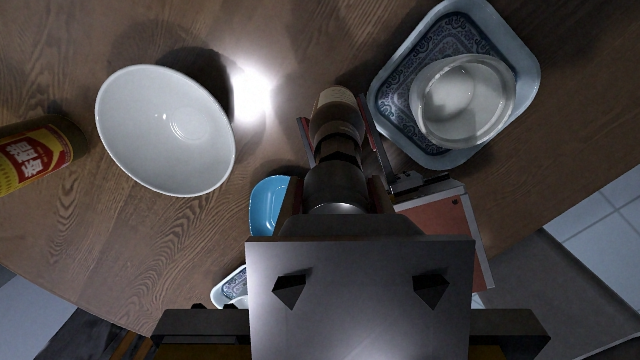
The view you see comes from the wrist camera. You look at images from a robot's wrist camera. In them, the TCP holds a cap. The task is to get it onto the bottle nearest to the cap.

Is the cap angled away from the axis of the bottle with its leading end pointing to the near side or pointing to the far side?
Near side
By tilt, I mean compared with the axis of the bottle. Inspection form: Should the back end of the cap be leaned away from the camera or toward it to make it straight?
The back end should be leaned 11° toward the camera.
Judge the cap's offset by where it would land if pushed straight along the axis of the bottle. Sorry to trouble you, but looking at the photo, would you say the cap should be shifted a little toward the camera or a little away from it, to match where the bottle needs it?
toward
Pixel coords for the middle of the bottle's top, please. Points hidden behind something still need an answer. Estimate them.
(338, 173)
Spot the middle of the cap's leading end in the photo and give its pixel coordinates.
(334, 185)
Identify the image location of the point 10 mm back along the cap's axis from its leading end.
(335, 199)
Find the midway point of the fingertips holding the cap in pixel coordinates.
(334, 195)
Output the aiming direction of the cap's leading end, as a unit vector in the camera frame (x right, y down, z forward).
[0.01, -0.63, 0.78]
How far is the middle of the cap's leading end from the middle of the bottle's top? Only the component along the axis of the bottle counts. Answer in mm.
10.0 mm
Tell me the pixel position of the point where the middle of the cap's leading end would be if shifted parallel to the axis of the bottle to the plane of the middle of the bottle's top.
(334, 176)
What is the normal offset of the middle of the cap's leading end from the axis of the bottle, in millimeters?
2.9
